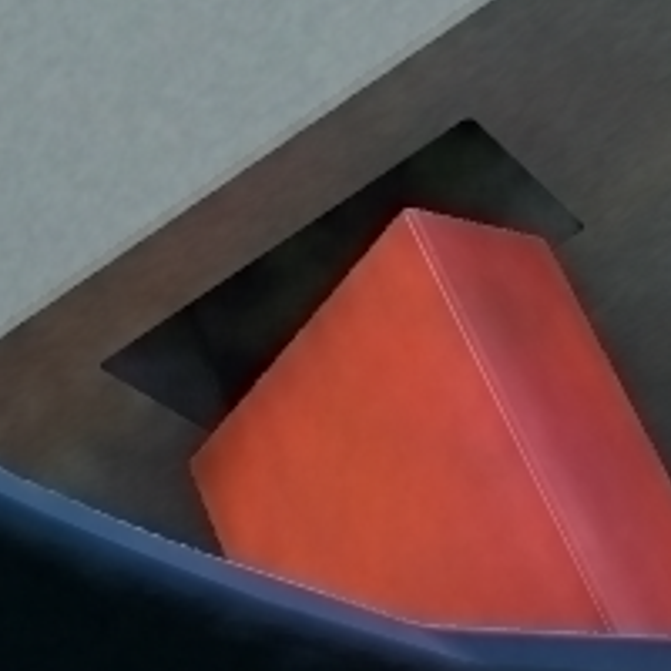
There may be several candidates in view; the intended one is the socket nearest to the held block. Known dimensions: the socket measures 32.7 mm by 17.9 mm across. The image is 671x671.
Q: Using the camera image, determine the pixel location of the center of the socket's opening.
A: [345, 295]
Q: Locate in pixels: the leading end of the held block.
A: [361, 351]
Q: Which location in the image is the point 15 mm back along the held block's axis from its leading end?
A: [438, 519]
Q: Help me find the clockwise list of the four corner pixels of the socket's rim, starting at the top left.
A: [95, 365], [470, 115], [587, 228], [238, 449]
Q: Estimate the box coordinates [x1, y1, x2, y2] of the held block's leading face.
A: [184, 201, 546, 477]
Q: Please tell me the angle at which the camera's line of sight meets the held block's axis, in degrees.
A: 57
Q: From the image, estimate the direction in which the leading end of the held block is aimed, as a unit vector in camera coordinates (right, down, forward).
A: [-0.38, -0.83, 0.42]
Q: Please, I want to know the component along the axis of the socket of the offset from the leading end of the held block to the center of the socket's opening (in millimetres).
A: 5
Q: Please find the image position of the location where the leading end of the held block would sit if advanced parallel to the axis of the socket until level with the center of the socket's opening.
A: [340, 295]
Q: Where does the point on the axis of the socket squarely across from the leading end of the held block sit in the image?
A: [365, 351]
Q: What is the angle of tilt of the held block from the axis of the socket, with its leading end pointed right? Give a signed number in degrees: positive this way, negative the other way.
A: -4
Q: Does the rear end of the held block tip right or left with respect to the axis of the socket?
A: right
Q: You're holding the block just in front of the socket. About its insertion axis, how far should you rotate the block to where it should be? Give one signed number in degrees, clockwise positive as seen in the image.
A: +20°
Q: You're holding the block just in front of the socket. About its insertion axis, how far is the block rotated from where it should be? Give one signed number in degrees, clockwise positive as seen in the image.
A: -20°
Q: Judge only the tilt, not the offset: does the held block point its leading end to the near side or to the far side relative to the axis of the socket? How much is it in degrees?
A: 1° to the near side
